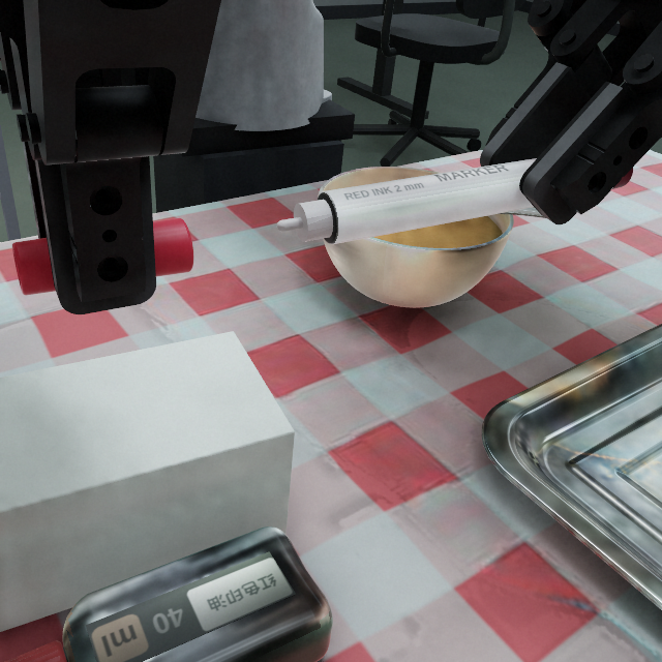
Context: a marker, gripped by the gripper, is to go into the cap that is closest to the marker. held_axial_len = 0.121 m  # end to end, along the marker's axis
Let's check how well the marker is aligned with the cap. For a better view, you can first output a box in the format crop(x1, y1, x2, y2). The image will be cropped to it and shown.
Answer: crop(130, 80, 450, 400)
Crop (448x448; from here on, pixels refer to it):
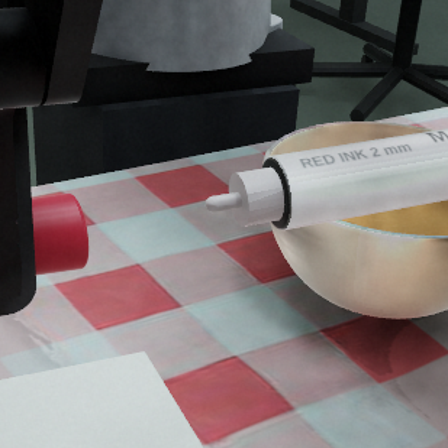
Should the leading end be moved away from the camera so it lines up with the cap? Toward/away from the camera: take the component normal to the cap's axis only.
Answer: yes
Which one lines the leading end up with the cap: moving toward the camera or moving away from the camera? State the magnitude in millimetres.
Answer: 3 mm away
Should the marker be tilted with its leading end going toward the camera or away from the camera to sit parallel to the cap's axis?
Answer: toward
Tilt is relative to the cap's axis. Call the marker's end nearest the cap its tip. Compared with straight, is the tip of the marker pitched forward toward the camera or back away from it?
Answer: The tip is pitched back away from the camera.
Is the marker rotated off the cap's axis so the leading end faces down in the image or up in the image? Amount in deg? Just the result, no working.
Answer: 1 deg down
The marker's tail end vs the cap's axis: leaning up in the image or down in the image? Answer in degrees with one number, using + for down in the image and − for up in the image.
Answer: -1
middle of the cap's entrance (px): (77, 230)
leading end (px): (205, 205)
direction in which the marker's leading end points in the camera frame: [-0.91, 0.21, -0.35]
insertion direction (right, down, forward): [-0.88, 0.19, -0.43]
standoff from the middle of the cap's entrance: 24 mm
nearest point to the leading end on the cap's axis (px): (199, 213)
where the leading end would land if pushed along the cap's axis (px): (81, 223)
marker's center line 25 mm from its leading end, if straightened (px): (318, 189)
